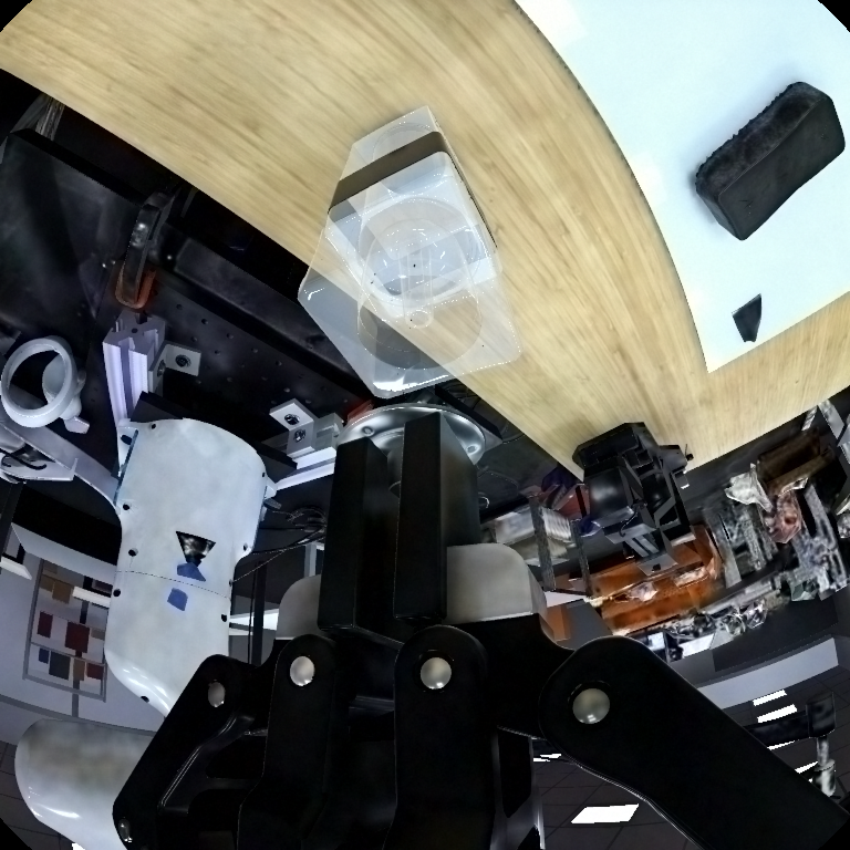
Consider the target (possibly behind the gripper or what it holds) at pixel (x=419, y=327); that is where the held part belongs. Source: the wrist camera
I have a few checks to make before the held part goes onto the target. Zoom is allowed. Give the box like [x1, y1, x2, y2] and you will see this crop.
[140, 40, 610, 510]
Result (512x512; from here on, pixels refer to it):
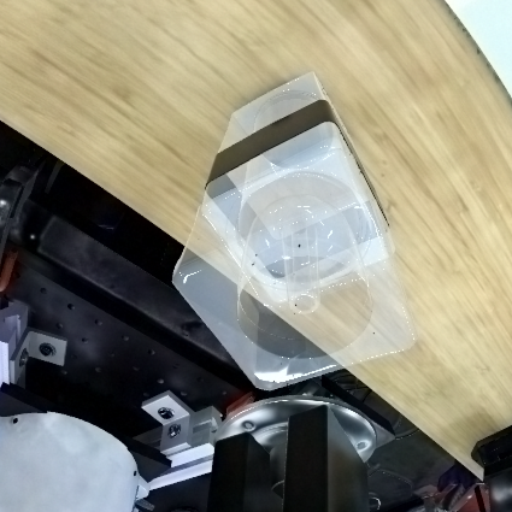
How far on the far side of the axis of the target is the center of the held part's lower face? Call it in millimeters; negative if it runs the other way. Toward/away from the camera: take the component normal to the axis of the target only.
6.2
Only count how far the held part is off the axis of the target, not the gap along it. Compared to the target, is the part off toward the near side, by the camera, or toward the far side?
Toward the far side, 6.2 mm.
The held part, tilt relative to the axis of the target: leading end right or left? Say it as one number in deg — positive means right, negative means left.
-0.1
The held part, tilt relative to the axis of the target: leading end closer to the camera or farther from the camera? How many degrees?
Farther, 0.1°
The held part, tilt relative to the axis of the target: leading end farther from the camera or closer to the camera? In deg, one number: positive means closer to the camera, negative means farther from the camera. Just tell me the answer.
-0.1
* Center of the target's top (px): [304, 312]
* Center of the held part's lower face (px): [295, 445]
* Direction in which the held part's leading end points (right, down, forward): [-0.06, -0.82, 0.58]
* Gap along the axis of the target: 31.4 mm
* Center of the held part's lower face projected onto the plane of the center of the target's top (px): [291, 333]
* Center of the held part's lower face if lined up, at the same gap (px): [312, 426]
